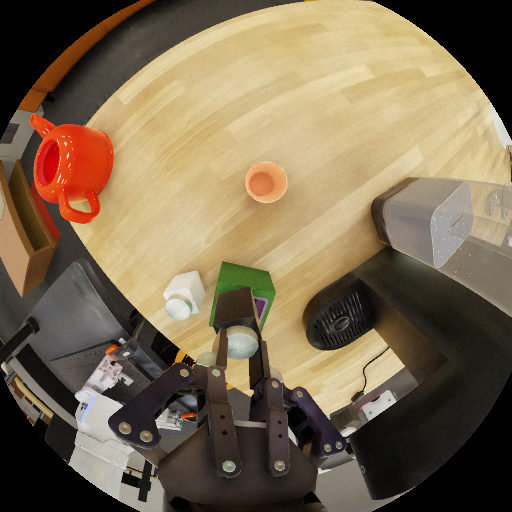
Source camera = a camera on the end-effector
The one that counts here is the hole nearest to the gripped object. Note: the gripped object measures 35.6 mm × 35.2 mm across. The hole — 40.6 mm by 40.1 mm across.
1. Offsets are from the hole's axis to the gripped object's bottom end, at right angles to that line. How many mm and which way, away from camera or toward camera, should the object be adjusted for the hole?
15.3 mm away from the camera.
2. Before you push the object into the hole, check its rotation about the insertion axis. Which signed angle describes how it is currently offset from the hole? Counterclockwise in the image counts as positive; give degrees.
+28°
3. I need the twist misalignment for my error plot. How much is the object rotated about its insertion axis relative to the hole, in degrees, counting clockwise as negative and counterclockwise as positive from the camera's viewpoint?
28°
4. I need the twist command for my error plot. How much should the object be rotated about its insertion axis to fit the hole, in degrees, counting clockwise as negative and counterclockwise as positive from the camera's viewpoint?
-28°
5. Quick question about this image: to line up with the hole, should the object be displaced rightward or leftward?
It should be displaced rightward.
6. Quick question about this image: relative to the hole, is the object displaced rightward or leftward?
It's displaced leftward.
